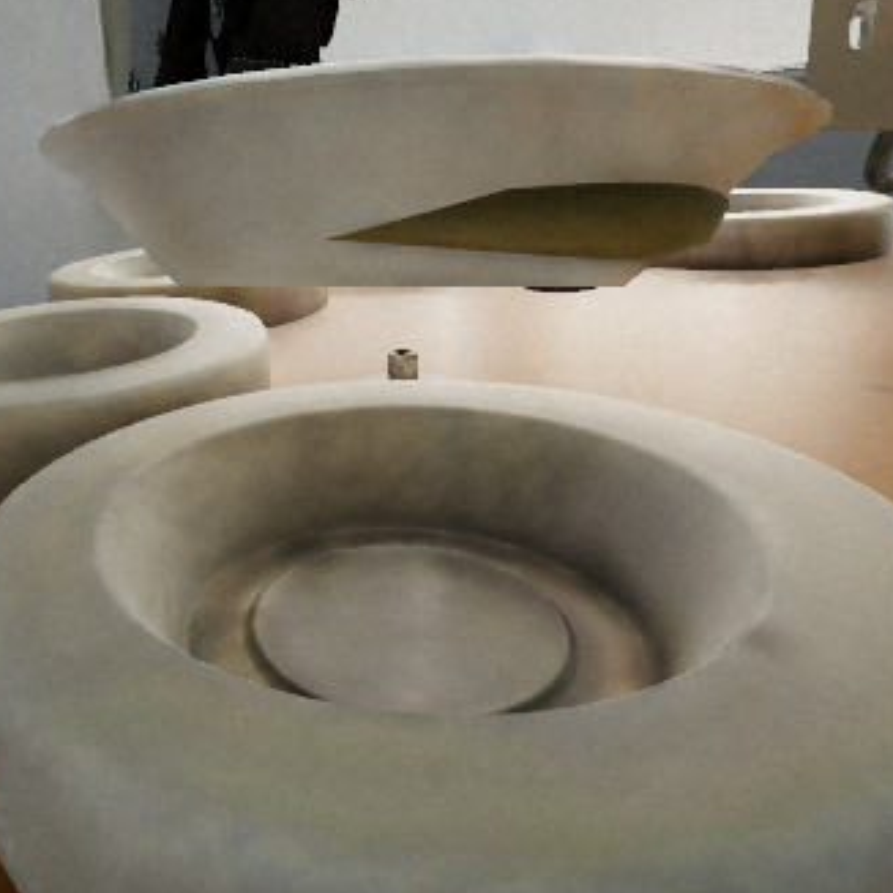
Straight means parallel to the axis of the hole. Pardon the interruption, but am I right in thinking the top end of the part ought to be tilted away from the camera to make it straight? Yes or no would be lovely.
No
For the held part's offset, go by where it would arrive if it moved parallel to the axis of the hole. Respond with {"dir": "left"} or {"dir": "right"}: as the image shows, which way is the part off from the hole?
{"dir": "left"}
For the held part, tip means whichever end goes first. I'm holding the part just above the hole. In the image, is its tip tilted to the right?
No
